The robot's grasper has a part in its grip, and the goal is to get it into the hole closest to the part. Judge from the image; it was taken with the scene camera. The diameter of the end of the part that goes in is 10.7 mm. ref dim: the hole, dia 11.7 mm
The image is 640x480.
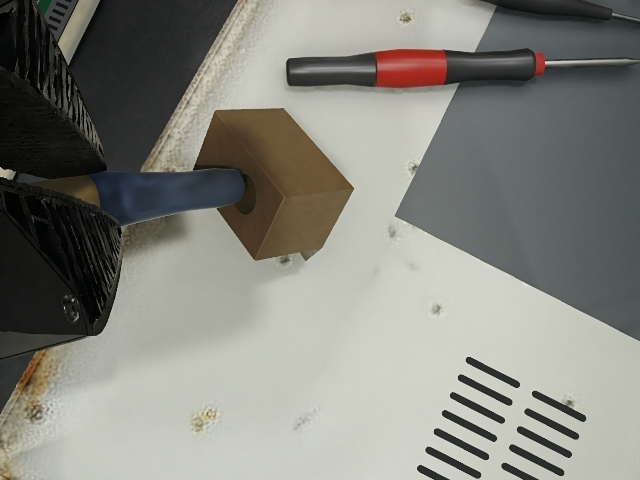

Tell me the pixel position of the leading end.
[240, 185]

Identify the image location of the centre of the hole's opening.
[243, 194]

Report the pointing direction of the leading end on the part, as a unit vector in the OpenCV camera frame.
[0.76, -0.14, 0.63]

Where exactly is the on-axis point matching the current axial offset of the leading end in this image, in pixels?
[237, 194]

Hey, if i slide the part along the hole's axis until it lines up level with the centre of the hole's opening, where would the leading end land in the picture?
[246, 184]

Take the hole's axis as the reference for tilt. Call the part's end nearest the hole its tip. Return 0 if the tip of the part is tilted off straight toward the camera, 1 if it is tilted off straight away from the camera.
0

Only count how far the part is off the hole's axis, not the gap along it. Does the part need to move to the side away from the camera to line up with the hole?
Yes

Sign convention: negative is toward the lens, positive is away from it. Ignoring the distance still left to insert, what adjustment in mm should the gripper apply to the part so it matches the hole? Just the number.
1.8
